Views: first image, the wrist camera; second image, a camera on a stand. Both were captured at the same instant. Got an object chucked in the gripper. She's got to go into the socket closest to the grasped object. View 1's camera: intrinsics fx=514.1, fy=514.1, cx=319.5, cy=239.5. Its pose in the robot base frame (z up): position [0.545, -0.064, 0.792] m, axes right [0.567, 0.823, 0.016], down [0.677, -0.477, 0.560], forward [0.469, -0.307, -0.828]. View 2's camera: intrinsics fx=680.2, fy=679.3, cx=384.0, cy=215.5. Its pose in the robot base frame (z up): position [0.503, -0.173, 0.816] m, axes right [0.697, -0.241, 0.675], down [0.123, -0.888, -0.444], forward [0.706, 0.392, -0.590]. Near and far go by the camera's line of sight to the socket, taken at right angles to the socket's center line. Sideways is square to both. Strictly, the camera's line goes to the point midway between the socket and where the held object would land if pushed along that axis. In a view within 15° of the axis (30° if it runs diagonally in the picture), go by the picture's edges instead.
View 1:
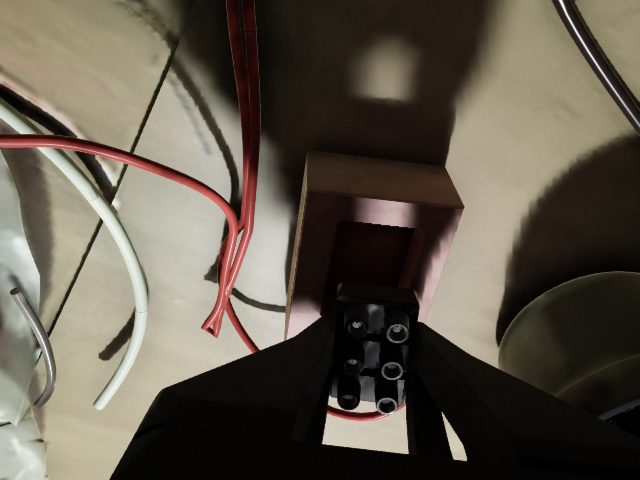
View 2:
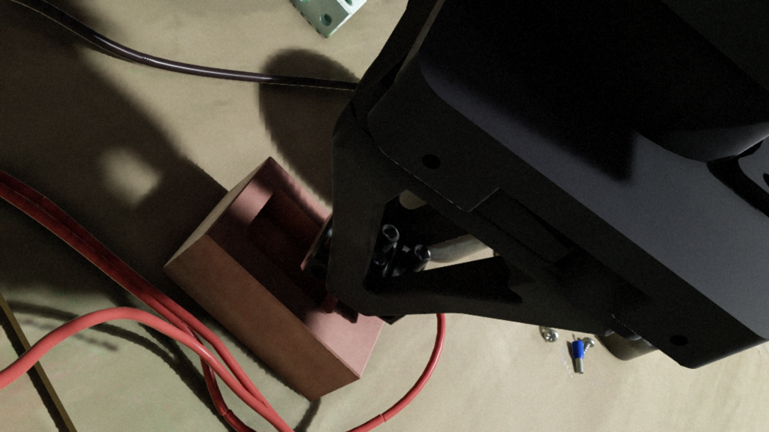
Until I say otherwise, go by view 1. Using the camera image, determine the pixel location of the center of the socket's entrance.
(369, 276)
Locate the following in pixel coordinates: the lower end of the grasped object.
(371, 334)
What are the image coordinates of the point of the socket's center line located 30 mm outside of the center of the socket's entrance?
(382, 359)
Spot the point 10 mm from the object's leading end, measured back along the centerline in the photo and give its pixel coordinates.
(371, 354)
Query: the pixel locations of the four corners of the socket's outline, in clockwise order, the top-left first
(337, 219), (427, 229), (397, 325), (319, 317)
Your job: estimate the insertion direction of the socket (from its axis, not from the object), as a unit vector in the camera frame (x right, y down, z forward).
[-0.02, -0.56, 0.83]
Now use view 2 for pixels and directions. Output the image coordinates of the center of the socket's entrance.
(303, 250)
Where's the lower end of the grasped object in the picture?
(358, 272)
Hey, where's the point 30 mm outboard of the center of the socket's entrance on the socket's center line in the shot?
(373, 201)
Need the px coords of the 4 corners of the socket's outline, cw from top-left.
(278, 186), (357, 264), (329, 316), (241, 233)
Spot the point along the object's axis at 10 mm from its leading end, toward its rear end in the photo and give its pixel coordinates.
(373, 256)
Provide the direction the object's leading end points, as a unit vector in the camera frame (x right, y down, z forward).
[-0.47, 0.51, 0.72]
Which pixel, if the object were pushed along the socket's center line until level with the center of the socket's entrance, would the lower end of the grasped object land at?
(345, 280)
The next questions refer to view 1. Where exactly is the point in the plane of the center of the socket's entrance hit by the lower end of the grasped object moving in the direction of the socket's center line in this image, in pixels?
(369, 319)
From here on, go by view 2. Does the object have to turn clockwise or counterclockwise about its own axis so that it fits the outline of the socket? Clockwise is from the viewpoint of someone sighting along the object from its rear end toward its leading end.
clockwise
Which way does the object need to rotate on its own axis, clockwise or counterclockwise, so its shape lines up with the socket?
clockwise
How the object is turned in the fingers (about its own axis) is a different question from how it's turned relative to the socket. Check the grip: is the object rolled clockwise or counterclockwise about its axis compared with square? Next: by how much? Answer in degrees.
0°
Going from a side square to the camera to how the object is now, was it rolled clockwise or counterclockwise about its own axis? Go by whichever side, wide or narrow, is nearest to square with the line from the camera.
counterclockwise
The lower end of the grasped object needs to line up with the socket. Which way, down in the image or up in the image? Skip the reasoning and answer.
up
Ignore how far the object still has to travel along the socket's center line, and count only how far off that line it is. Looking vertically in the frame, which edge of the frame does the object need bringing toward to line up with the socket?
The top edge
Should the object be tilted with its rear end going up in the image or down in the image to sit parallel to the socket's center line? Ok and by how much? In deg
9° down
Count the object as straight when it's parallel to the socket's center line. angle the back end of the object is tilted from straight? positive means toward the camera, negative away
+11°
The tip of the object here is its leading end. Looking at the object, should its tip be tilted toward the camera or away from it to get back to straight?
toward
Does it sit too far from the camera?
Yes.
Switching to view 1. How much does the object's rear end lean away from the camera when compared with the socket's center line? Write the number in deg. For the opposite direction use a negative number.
-14
